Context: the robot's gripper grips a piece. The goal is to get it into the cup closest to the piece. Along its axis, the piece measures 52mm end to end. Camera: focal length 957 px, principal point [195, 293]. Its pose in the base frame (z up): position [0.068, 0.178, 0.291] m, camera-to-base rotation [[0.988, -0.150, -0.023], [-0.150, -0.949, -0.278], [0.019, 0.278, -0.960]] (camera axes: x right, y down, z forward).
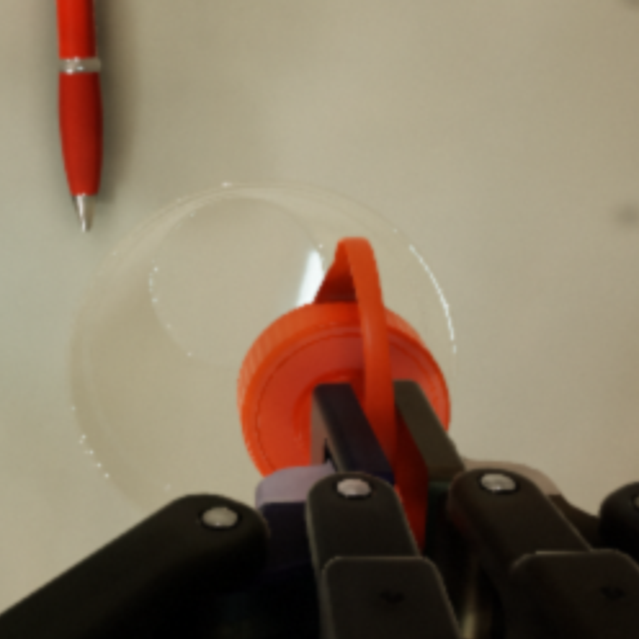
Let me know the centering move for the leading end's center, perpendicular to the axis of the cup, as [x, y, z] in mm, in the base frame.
[-14.1, -4.6, 0.0]

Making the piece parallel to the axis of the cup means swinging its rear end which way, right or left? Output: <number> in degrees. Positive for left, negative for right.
-1

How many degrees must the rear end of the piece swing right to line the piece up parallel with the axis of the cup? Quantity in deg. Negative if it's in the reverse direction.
+1

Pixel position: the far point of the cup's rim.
[316, 535]

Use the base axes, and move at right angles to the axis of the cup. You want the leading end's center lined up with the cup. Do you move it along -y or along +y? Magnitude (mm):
-y, 4.6 mm

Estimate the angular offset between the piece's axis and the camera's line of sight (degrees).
24 deg

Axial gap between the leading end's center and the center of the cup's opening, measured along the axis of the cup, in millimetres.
25.0 mm

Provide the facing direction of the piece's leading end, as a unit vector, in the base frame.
[0.01, 0.01, -1.00]

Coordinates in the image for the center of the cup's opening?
[261, 375]

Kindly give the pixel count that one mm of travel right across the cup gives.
4.3

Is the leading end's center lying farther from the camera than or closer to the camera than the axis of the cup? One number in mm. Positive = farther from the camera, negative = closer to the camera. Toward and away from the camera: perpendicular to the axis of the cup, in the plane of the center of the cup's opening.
-2.0

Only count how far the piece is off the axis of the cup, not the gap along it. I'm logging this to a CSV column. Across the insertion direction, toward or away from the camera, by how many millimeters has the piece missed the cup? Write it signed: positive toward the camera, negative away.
2.0

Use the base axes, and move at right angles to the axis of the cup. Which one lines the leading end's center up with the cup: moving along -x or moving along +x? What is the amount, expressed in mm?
-x, 14.1 mm

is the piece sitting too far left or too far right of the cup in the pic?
too far right

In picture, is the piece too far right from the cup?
Yes

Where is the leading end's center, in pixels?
[336, 388]

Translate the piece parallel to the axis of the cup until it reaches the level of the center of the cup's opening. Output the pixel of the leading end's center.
[319, 348]
